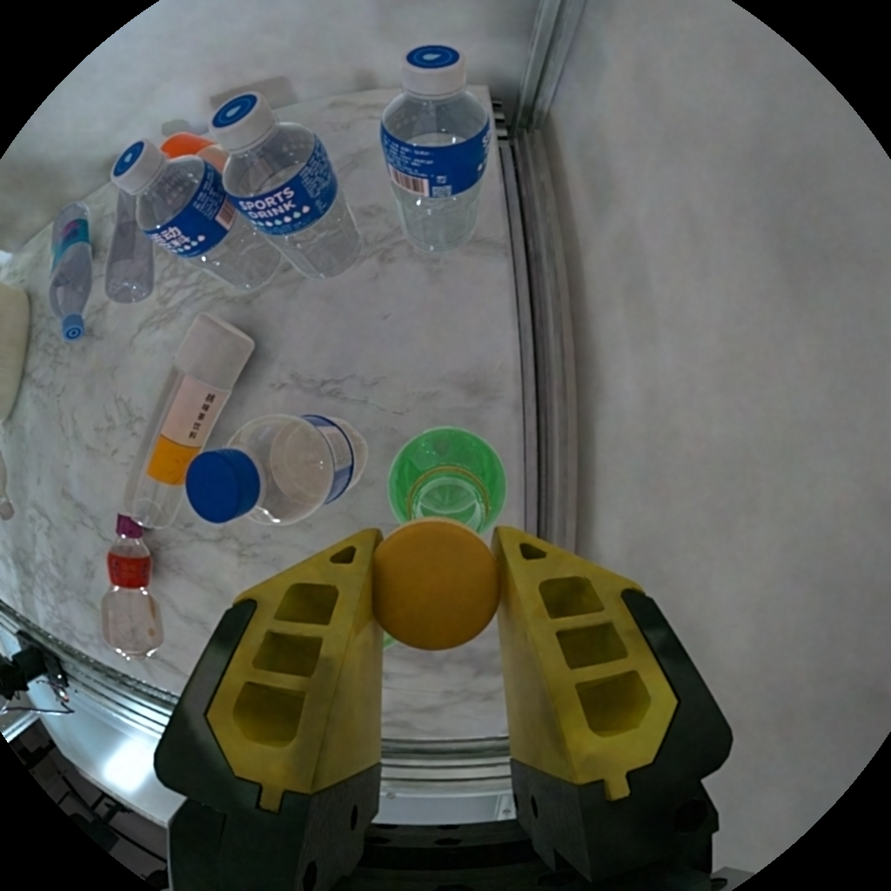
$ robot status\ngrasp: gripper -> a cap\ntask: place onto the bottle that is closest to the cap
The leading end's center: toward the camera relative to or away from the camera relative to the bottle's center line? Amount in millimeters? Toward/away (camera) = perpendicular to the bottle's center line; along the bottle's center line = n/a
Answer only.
away, 6.3 mm
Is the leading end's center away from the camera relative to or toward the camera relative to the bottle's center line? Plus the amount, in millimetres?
away, 6.3 mm
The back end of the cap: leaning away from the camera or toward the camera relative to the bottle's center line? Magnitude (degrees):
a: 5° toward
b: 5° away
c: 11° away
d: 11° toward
d
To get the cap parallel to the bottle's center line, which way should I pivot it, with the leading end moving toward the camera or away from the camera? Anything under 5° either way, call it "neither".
toward
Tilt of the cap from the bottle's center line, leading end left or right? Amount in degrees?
0°
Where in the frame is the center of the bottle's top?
x=448, y=515
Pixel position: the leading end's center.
x=434, y=577
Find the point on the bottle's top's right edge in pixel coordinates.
x=485, y=516
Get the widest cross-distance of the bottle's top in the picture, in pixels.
74 px
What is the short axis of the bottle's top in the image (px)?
70 px
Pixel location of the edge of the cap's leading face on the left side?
x=372, y=574
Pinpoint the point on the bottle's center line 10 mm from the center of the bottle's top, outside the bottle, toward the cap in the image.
x=448, y=523
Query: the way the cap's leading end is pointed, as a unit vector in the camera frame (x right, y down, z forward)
[-0.01, 0.14, 0.99]
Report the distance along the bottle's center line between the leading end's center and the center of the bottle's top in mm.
Can't tell exactly from nearly end-on: probably 28 to 42 mm. A side view would settle it.
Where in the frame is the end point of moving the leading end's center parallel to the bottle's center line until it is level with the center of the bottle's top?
x=437, y=533
